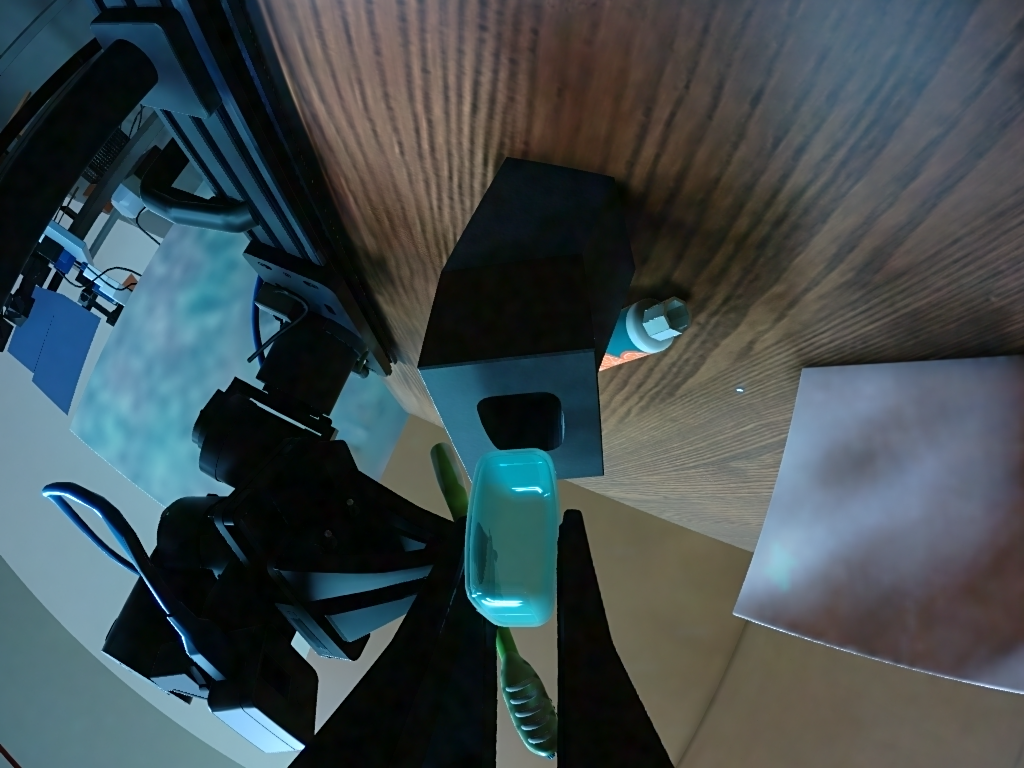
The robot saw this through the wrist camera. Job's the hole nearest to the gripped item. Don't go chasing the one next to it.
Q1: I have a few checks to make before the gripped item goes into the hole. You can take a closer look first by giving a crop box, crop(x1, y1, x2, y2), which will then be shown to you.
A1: crop(330, 350, 670, 690)
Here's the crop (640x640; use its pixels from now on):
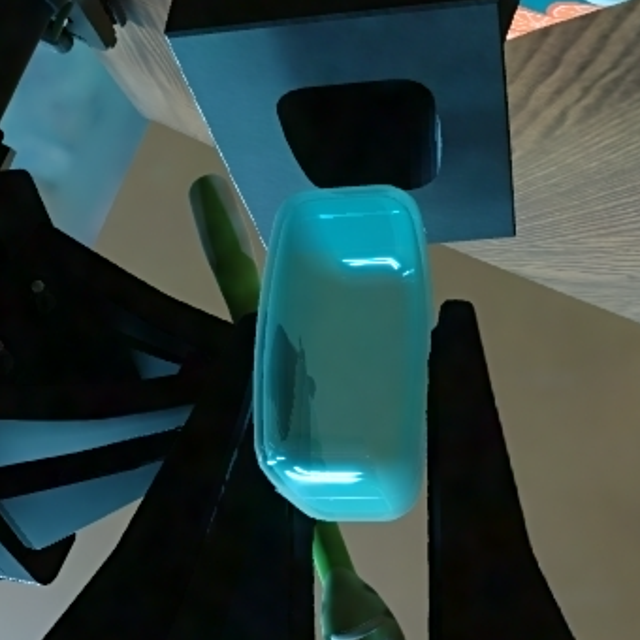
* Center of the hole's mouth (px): [364, 142]
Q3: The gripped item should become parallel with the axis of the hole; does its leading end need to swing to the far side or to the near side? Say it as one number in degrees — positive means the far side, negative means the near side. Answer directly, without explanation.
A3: -1.2
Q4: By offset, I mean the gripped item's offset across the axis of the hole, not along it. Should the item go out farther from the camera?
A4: No
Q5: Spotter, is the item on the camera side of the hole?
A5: No
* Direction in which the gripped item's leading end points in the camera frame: [0.05, -0.72, 0.69]
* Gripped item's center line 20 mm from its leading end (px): [351, 371]
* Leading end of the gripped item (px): [358, 226]
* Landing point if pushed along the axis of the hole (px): [360, 159]
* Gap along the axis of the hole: 10.5 mm
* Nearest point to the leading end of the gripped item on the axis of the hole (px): [362, 210]
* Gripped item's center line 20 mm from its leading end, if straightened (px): [354, 372]
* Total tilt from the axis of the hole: 1.4°
